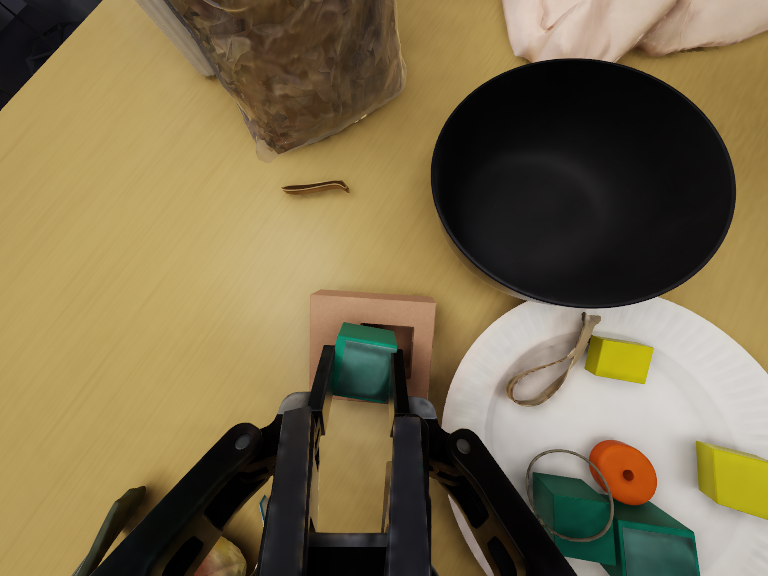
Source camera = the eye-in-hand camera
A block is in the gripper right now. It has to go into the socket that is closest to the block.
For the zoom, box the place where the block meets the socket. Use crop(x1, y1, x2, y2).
crop(280, 280, 440, 440)
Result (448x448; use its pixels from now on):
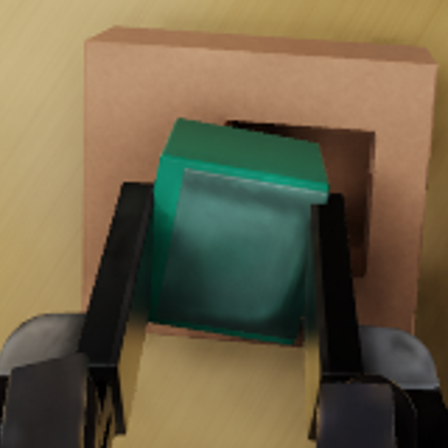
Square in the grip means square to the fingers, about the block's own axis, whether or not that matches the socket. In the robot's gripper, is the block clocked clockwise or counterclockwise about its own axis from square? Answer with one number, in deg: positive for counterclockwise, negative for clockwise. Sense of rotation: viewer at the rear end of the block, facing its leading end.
-8
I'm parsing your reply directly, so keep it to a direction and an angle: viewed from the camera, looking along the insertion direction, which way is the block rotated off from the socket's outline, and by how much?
clockwise 9°
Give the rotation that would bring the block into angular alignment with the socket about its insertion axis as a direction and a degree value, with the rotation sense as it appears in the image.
anticlockwise 9 deg
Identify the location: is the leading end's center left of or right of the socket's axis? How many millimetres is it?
14.2 mm left
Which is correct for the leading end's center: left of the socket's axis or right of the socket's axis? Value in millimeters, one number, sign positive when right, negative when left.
-14.2
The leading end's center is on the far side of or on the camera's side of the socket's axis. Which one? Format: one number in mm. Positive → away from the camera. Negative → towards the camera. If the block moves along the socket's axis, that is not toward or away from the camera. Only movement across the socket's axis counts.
-0.1
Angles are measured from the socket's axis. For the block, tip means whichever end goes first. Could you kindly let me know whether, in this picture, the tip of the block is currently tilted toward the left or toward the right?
The tip is tilted toward the left.
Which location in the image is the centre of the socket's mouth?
[296, 200]
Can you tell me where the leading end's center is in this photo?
[234, 200]
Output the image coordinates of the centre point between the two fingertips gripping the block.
[232, 217]
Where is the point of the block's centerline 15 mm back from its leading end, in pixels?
[231, 230]
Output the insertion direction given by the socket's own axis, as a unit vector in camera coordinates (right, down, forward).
[0.07, -0.15, 0.99]
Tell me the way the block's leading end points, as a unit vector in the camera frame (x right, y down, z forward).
[-0.05, -0.15, 0.99]
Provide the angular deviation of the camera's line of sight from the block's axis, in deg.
24
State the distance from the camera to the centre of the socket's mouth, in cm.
16.8 cm
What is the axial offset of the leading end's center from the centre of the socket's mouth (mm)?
8.7
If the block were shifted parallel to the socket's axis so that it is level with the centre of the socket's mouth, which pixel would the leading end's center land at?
[239, 185]
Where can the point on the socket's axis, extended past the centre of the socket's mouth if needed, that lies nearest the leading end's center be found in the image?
[293, 215]
